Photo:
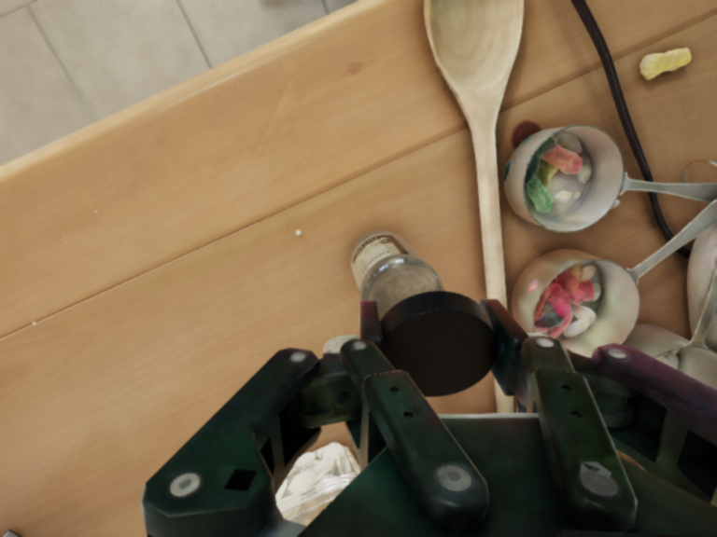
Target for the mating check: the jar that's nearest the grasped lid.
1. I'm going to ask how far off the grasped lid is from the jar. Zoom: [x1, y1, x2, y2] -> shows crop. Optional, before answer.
[320, 210, 530, 420]
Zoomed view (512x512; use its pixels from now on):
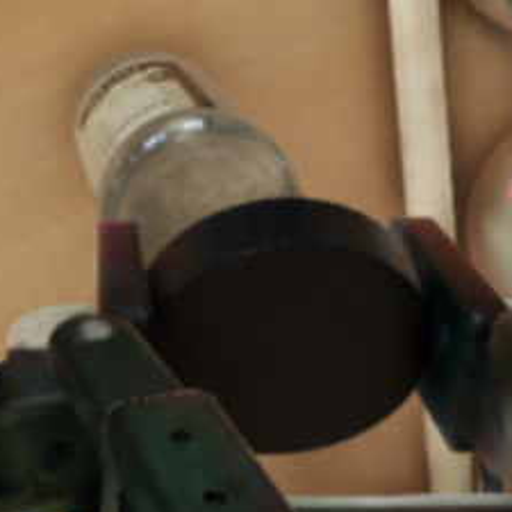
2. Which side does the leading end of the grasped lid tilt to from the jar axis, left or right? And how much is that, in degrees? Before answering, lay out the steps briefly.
Leading end at [274, 308]
10 mm back along its center line: [285, 355]
If it were straight, that would be at [293, 338]
The difference has a component of 6.4 px left
At about 6.69 px/mm, that's 6.4 / 6.69 = 1.0 mm
Its back end leans asin(1.0 / 10) = 6° that way, so its leading end points right
So: Right, 6°
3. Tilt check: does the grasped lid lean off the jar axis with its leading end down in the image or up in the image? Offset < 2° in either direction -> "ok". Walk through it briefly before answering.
Leading end at [274, 308]
10 mm back along its center line: [285, 355]
If it were straight, that would be at [293, 338]
The difference has a component of 18.4 px down in the image
At about 6.2 px/mm, that's 18.4 / 6.2 = 3.0 mm
Its back end leans asin(3.0 / 10) = 17° that way, so its leading end points up in the image
So: Up
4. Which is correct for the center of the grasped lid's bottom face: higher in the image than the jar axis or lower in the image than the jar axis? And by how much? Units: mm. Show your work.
Leading end at [274, 308], jar at [218, 239]
Gap along the axis ≈ 31.5 mm
Pushed straight on, it lands at [227, 235]
Its miss has a component of 3.7 px up in the image
Scale that way ≈ 5.06 px/mm
Offset = 3.7 / 5.06 = 0.7 mm
So: Higher, 0.7 mm
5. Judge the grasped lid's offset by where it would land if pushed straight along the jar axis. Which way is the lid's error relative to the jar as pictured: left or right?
Right
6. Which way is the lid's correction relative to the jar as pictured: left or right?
Left
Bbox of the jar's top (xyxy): [122, 147, 312, 326]
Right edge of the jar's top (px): [312, 235]
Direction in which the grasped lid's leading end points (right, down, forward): [0.00, -0.55, 0.84]
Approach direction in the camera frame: [-0.10, -0.27, 0.96]
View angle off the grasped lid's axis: 43°
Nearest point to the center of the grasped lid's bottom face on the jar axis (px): [263, 313]
